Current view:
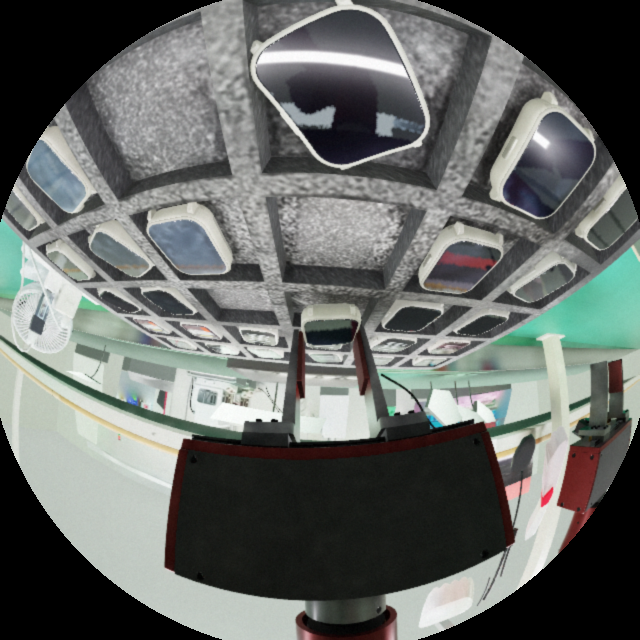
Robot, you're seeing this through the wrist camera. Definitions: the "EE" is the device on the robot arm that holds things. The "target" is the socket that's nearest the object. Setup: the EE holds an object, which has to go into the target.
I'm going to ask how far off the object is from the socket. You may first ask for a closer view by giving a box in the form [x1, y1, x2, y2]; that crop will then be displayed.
[230, 230, 420, 420]
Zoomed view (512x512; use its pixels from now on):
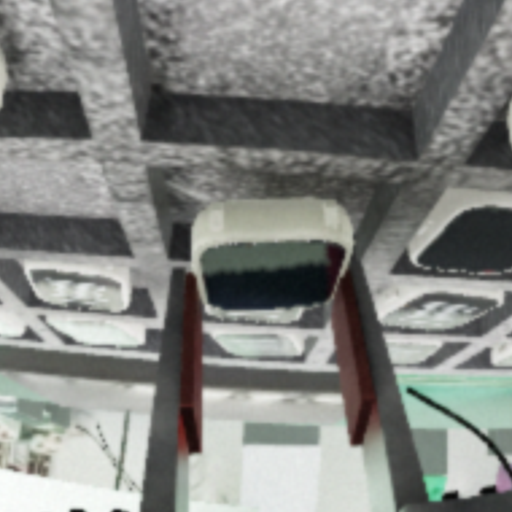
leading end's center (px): [268, 236]
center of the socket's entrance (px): [267, 227]
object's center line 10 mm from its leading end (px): [270, 271]
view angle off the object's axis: 64°
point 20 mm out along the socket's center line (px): [263, 299]
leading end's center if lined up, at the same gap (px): [267, 236]
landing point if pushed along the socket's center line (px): [269, 227]
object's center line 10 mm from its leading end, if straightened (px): [267, 272]

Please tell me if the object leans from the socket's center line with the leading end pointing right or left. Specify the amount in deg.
left, 5°

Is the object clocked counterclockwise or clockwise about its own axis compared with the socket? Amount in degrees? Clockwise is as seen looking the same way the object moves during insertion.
counterclockwise, 2°

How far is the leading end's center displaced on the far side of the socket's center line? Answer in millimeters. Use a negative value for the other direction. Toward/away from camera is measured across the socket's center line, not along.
+0.4

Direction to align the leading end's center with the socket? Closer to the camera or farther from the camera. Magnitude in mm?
closer, 0.4 mm

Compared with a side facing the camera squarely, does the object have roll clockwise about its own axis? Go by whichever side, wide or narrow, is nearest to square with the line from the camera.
yes
